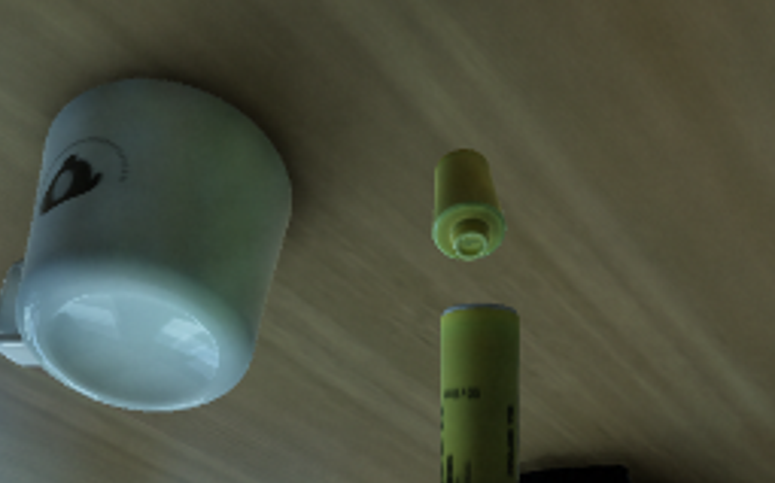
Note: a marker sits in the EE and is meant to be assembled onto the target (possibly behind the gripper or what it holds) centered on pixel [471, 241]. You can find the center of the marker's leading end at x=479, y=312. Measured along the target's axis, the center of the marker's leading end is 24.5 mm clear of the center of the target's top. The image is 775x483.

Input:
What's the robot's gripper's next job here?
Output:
Swing the marker's back end 7.2° to the right and 28.4° nearer to the camera, pivoting on its leading end. Then slide it straight on.
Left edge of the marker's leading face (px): x=440, y=313
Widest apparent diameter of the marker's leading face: 79 px
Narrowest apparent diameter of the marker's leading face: 21 px
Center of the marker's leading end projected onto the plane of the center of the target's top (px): x=471, y=242
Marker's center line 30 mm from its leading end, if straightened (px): x=493, y=416
